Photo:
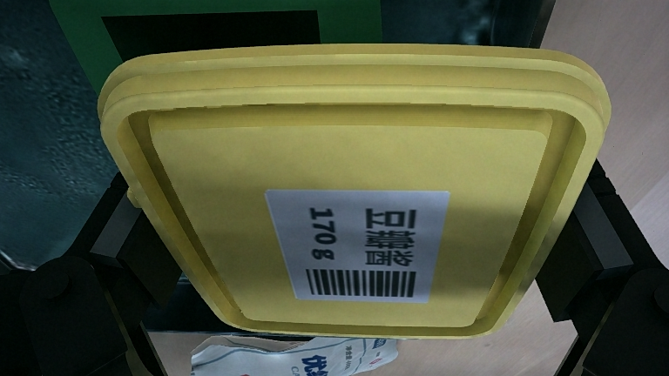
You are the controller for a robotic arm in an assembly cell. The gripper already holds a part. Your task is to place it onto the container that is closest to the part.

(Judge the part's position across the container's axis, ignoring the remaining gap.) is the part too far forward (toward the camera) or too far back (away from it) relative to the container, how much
too far forward, 11.2 mm
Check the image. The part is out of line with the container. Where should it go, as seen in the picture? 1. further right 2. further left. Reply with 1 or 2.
2
